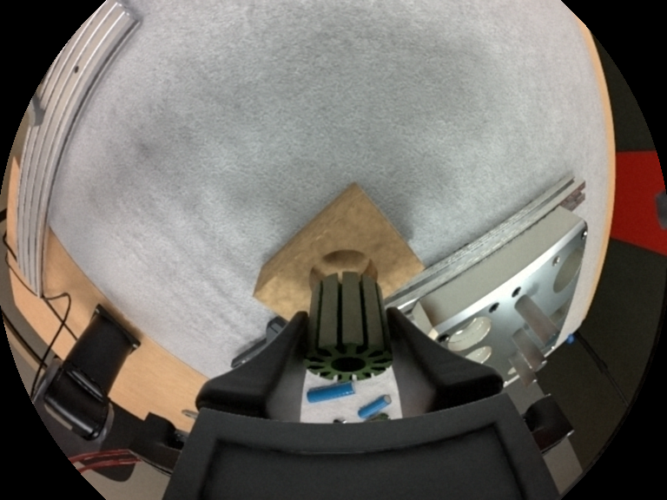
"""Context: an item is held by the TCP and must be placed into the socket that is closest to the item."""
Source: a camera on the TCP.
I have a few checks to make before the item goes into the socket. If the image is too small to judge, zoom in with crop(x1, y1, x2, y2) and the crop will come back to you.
crop(290, 230, 460, 400)
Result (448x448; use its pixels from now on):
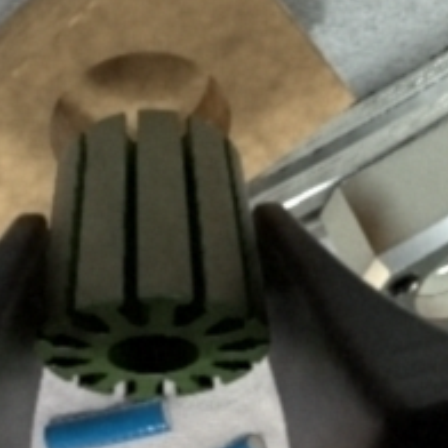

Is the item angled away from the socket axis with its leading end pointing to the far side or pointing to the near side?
Near side

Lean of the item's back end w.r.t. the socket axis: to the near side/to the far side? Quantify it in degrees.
4.6° to the far side

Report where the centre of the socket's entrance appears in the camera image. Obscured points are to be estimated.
[141, 132]

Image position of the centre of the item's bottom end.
[149, 178]

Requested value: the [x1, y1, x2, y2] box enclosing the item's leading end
[56, 107, 241, 235]

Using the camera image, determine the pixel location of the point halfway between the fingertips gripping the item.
[151, 246]

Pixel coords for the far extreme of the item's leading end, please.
[162, 234]

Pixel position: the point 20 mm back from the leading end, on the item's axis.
[151, 253]

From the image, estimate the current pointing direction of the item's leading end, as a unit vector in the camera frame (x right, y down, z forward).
[0.02, -0.57, 0.82]

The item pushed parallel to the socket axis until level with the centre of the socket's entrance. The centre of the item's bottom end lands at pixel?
[139, 126]

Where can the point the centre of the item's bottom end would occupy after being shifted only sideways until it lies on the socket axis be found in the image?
[152, 184]

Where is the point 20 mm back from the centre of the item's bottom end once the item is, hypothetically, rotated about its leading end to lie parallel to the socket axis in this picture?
[163, 245]
